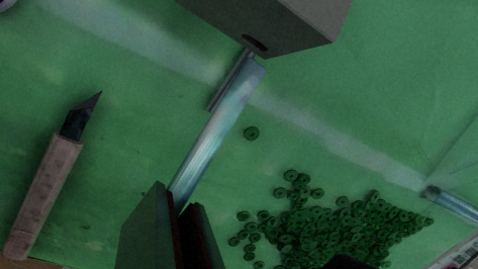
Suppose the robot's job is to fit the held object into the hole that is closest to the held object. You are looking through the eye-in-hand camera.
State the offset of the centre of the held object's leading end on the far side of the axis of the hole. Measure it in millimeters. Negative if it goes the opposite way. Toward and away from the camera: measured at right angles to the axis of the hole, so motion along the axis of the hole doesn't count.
1

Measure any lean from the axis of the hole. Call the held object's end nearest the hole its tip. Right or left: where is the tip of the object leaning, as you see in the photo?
right

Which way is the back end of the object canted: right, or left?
It's canted left.

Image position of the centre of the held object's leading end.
(256,63)

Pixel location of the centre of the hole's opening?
(253,42)

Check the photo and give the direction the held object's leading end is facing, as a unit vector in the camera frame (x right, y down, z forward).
[0.52, -0.85, 0.04]

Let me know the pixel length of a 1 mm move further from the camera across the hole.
1.1

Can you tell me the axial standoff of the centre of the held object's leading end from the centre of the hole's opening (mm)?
6 mm

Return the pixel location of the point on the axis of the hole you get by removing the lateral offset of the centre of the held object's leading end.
(246,58)
